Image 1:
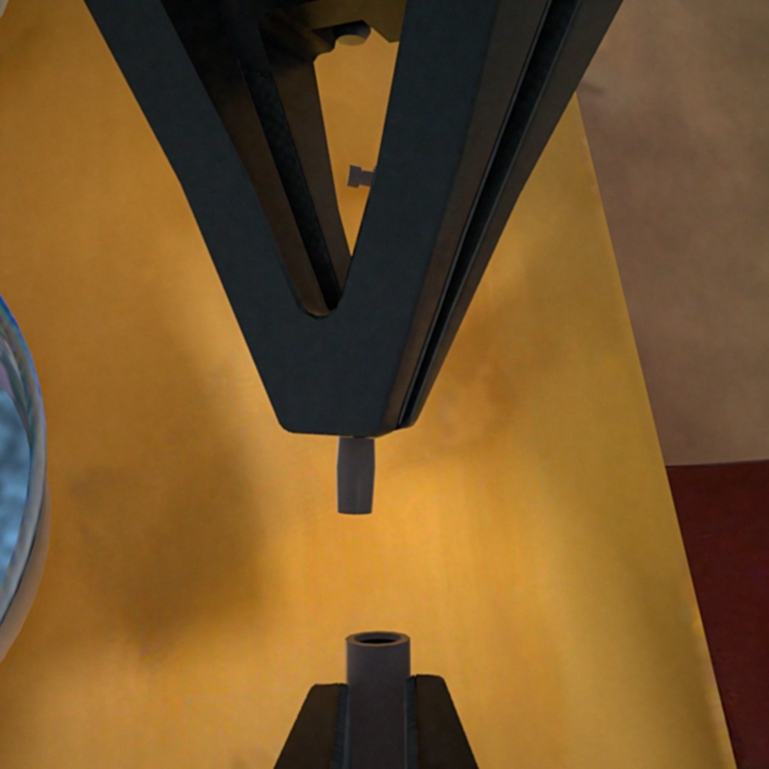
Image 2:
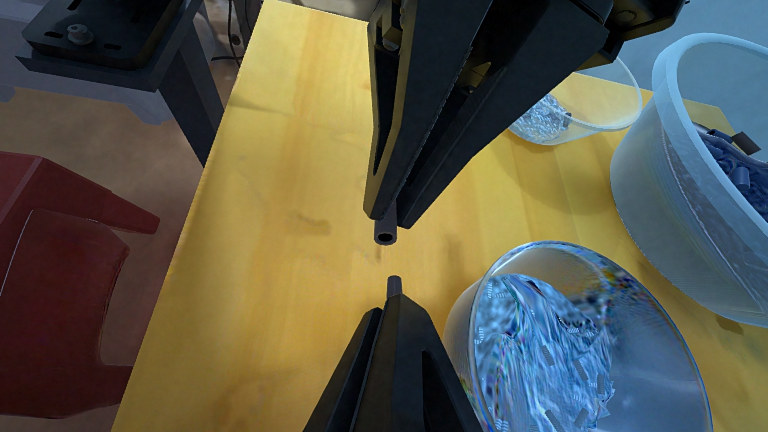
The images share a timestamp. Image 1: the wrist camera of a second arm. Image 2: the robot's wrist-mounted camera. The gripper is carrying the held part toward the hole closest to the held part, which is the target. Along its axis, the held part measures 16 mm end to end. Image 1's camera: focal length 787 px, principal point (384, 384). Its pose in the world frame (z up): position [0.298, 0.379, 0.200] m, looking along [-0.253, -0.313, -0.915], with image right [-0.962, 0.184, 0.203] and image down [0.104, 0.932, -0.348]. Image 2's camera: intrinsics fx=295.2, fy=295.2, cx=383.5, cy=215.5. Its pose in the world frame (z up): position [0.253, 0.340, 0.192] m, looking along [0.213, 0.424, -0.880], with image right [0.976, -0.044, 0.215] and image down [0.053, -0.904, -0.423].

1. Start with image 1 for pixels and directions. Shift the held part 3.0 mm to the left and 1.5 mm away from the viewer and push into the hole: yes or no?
No. That move goes the wrong way. Swing the held part's back end 4.5° away from the viewer, pivoting on its leading end. Move the held part 3.0 mm to the right and 1.5 mm away from the viewer. Then push it straight in.

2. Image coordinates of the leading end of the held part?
(354, 512)

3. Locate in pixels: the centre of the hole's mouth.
(377, 638)

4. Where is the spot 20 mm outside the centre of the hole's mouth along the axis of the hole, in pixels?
(378, 484)

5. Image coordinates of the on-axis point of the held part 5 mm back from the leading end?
(355, 474)

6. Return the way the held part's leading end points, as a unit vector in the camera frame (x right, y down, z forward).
[-0.02, 1.00, -0.02]

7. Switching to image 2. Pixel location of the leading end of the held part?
(394, 279)

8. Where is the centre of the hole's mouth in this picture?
(385, 238)

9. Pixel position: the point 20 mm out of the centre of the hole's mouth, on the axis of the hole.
(383, 289)

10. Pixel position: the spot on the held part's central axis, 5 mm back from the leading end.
(394, 292)

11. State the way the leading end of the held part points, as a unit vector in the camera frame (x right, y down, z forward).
[0.01, -0.70, 0.72]

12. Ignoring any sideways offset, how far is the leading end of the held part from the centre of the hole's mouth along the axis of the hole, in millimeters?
16.4 mm

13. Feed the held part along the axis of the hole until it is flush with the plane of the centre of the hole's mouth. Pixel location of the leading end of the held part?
(394, 238)

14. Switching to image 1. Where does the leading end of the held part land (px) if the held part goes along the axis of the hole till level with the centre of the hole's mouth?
(353, 641)
